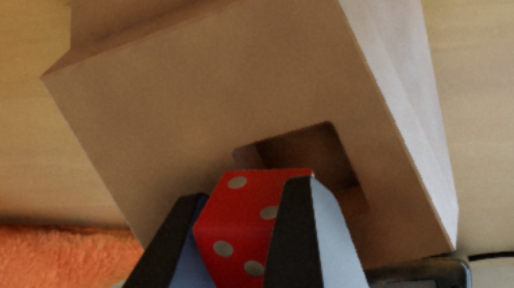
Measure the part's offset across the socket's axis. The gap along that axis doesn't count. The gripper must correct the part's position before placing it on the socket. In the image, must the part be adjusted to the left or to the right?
To the right
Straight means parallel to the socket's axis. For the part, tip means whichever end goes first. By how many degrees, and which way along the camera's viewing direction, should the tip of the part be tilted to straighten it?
4° away from the camera
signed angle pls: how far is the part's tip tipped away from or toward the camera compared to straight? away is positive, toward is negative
-4°
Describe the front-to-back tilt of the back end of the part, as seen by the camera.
Leaning away from the camera
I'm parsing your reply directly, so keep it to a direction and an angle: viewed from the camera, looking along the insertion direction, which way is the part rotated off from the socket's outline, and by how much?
clockwise 13°
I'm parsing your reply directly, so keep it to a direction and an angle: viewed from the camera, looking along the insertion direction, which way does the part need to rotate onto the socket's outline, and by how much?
counterclockwise 13°
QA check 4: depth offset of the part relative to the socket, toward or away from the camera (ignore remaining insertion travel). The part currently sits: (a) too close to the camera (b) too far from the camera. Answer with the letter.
b
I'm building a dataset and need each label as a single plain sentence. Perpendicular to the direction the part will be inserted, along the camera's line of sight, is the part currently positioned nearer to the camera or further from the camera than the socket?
It is positioned further from the camera.
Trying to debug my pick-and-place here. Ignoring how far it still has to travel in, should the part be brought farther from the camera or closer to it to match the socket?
Closer
